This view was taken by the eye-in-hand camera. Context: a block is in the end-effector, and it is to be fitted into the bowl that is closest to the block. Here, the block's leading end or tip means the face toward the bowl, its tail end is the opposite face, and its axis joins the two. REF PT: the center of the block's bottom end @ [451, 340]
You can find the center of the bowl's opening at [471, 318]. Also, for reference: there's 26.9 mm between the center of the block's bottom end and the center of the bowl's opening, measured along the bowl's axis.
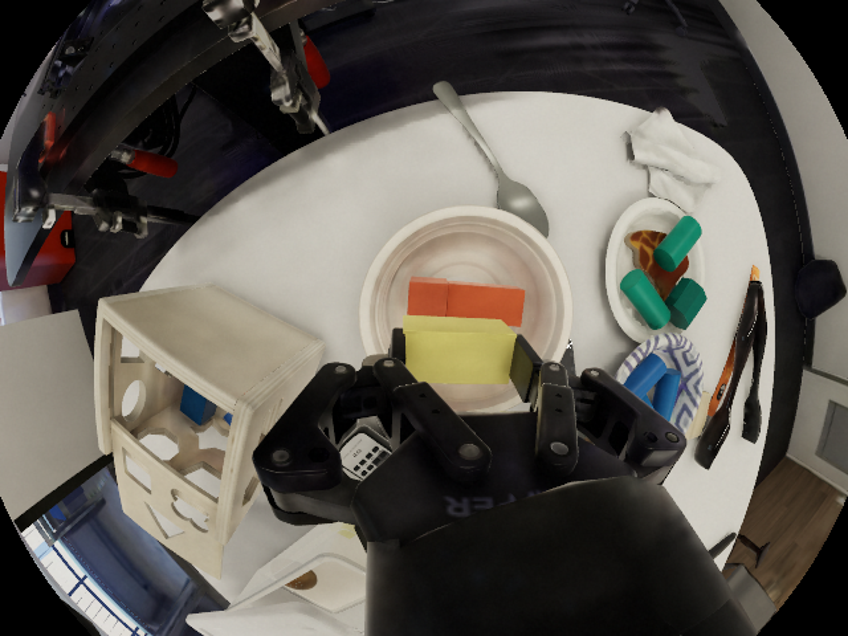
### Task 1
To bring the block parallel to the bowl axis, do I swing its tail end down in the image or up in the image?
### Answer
up

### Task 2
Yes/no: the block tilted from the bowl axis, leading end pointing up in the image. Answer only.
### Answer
yes

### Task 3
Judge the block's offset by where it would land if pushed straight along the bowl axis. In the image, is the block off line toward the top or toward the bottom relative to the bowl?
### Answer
Toward the bottom
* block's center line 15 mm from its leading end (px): [455, 349]
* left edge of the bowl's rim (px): [369, 318]
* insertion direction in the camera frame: [-0.01, -0.16, 0.99]
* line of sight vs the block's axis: 22 deg
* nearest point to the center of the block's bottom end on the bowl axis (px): [478, 325]
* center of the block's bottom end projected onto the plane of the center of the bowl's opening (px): [447, 331]
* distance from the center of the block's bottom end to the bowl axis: 19 mm
